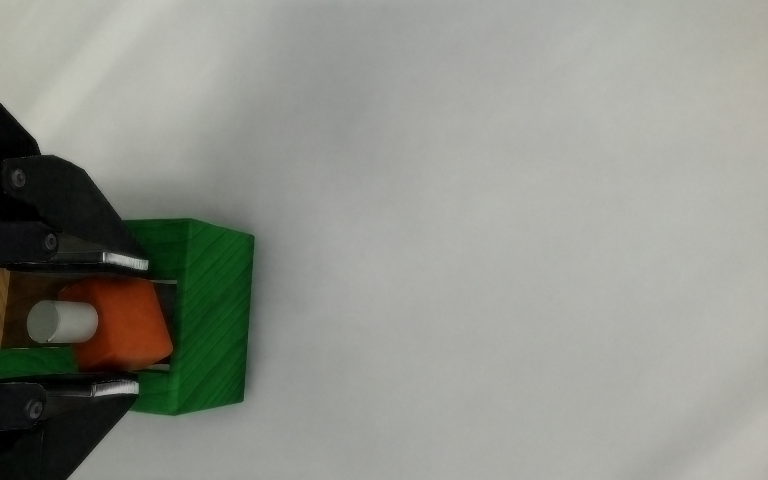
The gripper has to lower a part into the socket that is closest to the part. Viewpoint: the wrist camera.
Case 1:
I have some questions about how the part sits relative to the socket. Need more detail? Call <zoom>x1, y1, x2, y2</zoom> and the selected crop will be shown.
<zoom>0, 200, 220, 420</zoom>
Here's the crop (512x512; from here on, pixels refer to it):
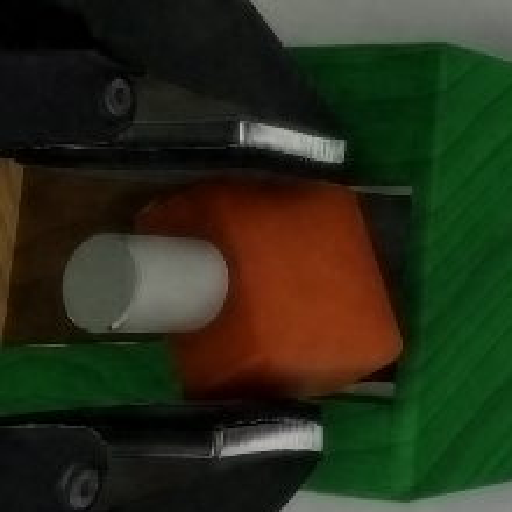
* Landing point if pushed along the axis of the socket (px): (347, 288)
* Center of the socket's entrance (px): (346, 288)

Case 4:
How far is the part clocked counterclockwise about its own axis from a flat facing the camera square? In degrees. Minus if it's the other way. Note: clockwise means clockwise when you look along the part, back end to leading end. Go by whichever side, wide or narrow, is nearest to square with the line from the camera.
+26
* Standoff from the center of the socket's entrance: 0.6 mm

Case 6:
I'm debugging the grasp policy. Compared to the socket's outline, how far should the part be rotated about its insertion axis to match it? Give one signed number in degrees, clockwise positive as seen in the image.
27°
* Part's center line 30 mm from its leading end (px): (147, 283)
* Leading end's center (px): (343, 288)
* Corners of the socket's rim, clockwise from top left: (304, 182), (409, 183), (391, 400), (284, 392)
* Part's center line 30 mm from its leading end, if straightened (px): (137, 285)

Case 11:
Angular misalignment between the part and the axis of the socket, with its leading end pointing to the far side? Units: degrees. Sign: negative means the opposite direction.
+3

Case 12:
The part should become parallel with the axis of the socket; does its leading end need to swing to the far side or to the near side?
Near side
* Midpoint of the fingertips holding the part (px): (228, 288)

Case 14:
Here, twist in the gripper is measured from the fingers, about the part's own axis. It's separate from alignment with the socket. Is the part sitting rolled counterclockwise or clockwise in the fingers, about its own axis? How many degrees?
Counterclockwise, 25°
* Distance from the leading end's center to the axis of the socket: 0.1 mm
